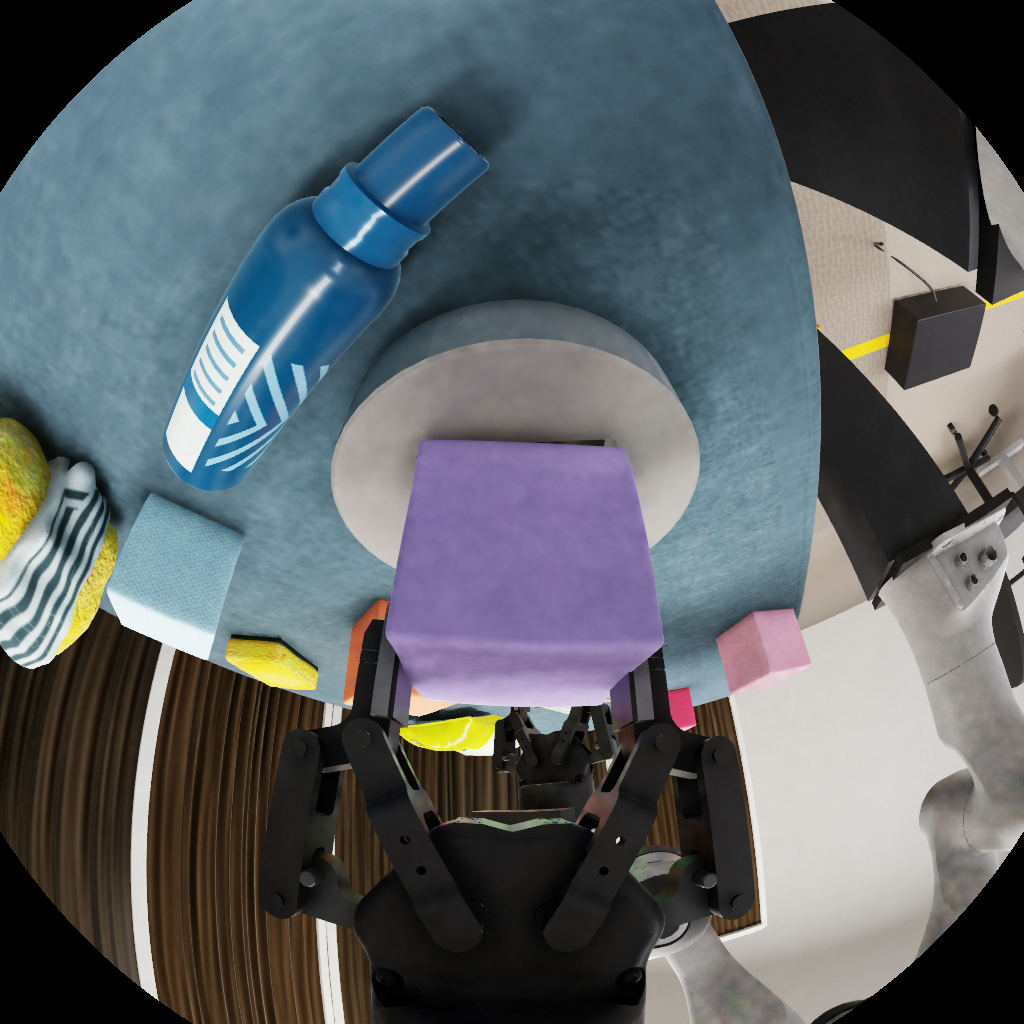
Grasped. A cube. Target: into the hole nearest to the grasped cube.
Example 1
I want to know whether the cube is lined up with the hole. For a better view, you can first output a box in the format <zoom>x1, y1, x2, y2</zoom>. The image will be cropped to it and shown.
<zoom>360, 330, 780, 750</zoom>
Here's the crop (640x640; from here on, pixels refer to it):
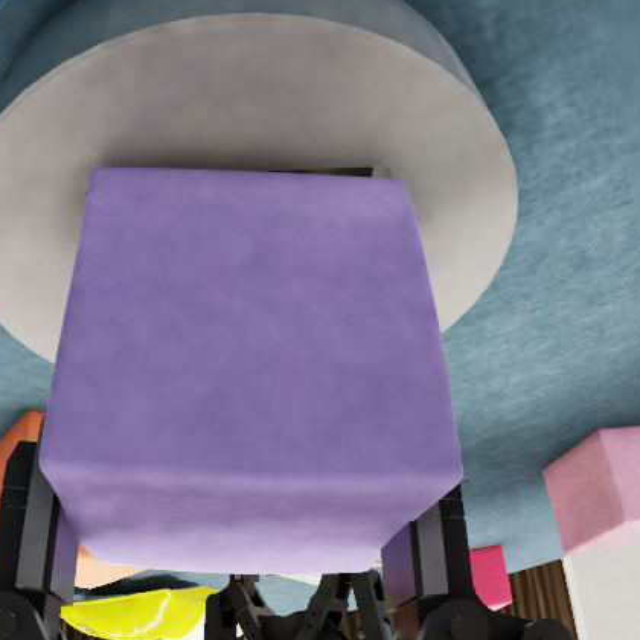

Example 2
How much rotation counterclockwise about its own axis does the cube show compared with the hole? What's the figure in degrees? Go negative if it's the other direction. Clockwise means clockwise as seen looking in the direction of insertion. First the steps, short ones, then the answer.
Across its leading end, its midline runs from (107, 262) to (373, 272)
Matched to the hole, that would run from (109, 269) to (375, 265)
So it's rolled about 4° clockwise
Final answer: -4

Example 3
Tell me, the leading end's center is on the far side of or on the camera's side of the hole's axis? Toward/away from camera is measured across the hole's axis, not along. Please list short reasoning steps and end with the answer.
Leading end at (241, 267), hole at (241, 272)
Gap along the axis ≈ 3.9 mm
Pushed straight in, it lands at (241, 255)
Its miss has a component of 17.3 px towards the camera
Scale that way ≈ 2.39 px/mm
Offset = 17.3 / 2.39 = 7.2 mm
Final answer: Camera's side

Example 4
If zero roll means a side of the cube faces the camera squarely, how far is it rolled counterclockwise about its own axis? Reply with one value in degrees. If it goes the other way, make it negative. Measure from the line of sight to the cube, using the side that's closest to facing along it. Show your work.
Across its leading end, its midline runs from (107, 262) to (373, 272)
Square to the camera, that would run from (108, 267) to (375, 267)
So it's rolled about 3° clockwise
Final answer: -3

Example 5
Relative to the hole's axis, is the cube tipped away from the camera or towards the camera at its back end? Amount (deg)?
0°
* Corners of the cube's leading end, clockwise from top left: (91, 162), (406, 175), (349, 342), (121, 335)
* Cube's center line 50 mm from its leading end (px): (241, 449)
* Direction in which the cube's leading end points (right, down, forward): [0.01, -0.79, 0.61]
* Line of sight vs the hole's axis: 51°
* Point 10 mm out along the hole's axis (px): (244, 302)
